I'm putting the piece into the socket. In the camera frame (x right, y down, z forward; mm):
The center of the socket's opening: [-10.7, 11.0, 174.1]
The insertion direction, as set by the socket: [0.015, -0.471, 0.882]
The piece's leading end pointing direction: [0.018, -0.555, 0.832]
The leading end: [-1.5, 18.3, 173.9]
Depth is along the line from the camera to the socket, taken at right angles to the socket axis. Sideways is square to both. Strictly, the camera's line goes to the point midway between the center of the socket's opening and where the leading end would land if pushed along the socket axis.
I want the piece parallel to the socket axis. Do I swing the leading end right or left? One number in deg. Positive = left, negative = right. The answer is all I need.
0

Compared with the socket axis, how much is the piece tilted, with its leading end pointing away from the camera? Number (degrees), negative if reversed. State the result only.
-6

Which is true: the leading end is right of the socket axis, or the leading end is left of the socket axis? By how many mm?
Right, 9.7 mm

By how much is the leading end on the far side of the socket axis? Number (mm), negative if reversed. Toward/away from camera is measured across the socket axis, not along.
5.5
